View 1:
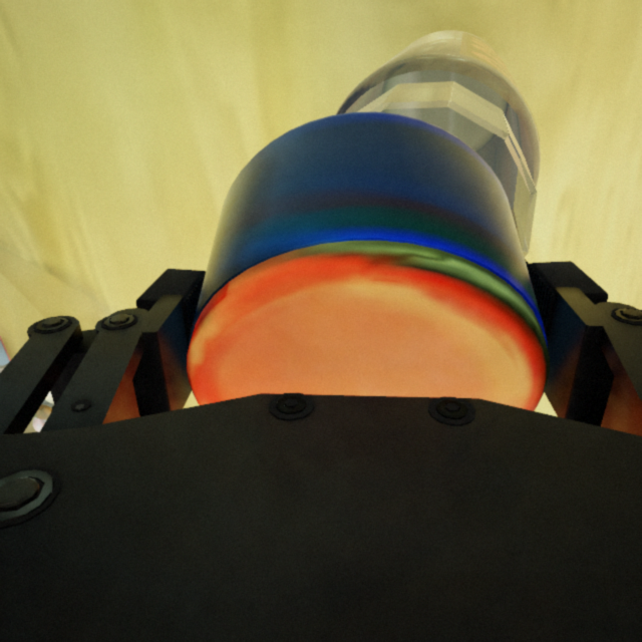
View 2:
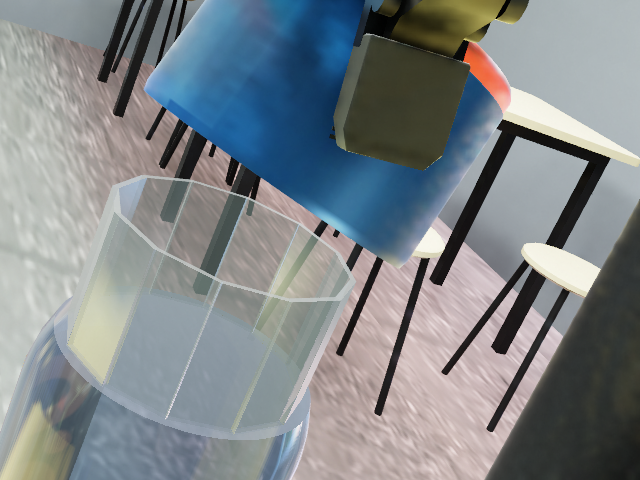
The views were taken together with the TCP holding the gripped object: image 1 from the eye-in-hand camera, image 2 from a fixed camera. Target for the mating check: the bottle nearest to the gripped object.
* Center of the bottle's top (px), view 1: (413, 221)
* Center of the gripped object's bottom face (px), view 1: (362, 247)
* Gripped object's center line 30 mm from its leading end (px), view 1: (362, 351)
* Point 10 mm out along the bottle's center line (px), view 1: (410, 237)
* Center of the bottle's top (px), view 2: (236, 234)
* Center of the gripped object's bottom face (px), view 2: (273, 179)
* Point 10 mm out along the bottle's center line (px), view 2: (253, 193)
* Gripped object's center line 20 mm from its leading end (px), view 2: (330, 98)
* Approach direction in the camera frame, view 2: [-0.38, 0.87, 0.31]
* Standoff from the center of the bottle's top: 17.4 mm
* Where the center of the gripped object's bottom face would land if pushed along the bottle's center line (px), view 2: (243, 253)
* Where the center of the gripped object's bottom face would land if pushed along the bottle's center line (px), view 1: (374, 220)

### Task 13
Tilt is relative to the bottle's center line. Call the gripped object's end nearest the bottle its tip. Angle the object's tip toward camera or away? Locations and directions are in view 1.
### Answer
away

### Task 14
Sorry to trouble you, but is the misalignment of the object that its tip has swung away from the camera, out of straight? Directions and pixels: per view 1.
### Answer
No

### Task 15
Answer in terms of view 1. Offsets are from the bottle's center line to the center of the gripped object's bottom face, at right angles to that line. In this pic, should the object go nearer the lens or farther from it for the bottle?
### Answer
Nearer

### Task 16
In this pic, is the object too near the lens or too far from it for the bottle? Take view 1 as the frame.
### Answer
Too far

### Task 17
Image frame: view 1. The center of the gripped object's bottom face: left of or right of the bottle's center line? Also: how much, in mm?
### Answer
Left, 9.5 mm

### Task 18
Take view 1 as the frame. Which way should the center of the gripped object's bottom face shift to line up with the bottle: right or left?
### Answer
Right

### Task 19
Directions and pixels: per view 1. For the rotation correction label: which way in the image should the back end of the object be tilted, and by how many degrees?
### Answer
Left, 14°

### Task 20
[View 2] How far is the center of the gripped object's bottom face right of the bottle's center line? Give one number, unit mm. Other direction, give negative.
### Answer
2.8
